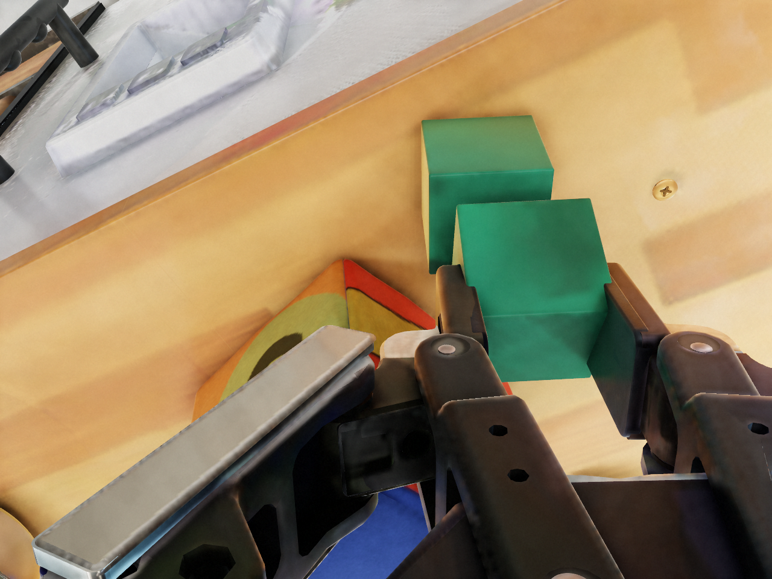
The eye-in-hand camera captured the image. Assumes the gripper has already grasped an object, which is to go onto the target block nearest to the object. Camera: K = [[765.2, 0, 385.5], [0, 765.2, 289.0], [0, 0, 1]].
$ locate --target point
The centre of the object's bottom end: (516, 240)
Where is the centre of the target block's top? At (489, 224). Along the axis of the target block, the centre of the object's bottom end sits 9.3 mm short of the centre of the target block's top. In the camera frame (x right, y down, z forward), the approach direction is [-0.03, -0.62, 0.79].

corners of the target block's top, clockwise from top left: (428, 174), (555, 168), (544, 270), (428, 276)
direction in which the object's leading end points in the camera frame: [-0.04, -0.83, 0.56]
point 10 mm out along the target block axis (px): (494, 248)
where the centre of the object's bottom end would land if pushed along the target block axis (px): (509, 219)
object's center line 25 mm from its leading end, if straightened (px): (535, 309)
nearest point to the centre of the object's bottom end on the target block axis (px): (494, 246)
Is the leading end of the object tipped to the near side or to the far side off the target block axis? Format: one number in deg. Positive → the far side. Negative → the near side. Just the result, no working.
-18
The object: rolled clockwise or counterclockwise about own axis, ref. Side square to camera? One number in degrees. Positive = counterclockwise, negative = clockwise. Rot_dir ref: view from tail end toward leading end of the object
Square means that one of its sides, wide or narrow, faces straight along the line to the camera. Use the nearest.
-12
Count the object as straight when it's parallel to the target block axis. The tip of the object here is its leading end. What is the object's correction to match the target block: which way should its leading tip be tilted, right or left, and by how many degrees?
Left, 4 degrees
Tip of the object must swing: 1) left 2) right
1
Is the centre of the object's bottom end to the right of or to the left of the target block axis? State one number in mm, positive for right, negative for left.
5.1
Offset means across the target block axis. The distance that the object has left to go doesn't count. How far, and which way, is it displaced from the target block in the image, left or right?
5.1 mm right
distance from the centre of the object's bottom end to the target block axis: 5.1 mm
